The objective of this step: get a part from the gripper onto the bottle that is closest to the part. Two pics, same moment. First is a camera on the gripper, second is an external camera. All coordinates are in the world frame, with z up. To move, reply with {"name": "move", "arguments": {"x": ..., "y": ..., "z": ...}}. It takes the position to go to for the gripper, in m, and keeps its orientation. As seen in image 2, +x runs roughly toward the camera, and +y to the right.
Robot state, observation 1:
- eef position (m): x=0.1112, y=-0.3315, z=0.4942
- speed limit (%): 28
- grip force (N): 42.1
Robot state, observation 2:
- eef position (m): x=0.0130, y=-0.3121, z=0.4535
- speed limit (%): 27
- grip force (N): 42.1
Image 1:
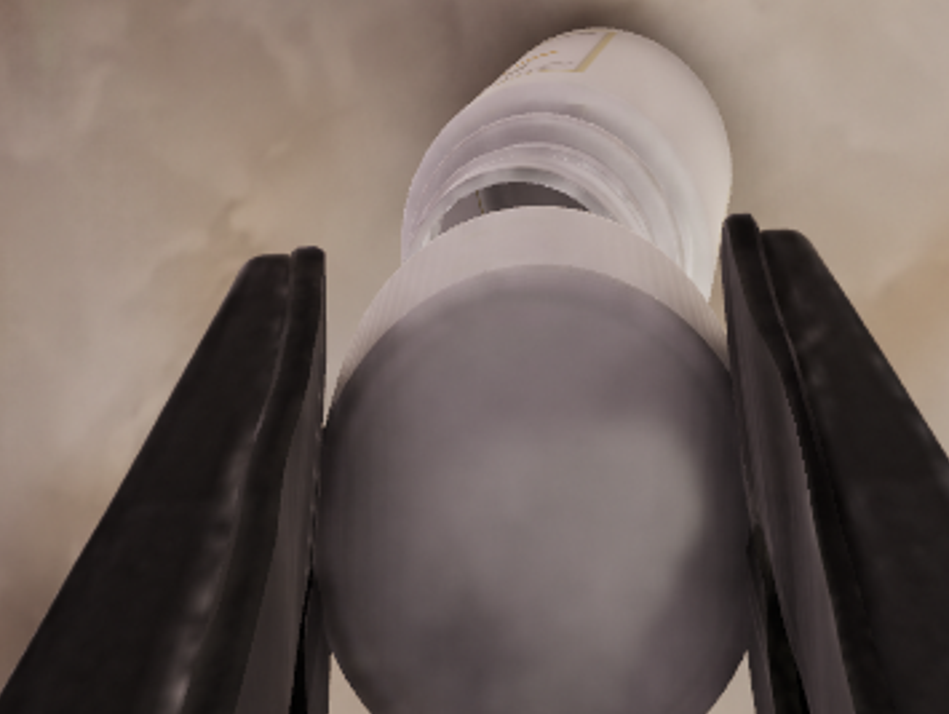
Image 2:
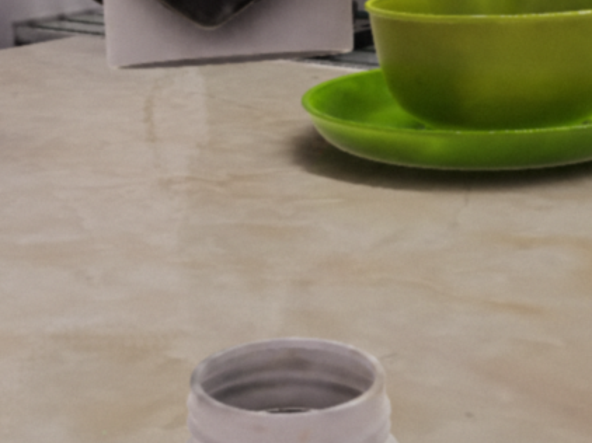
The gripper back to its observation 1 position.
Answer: {"name": "move", "arguments": {"x": 0.1112, "y": -0.3315, "z": 0.4942}}
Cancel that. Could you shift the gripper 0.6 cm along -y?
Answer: {"name": "move", "arguments": {"x": 0.0130, "y": -0.3181, "z": 0.4535}}
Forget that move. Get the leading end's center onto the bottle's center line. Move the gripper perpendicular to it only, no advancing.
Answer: {"name": "move", "arguments": {"x": 0.0204, "y": -0.3057, "z": 0.4535}}
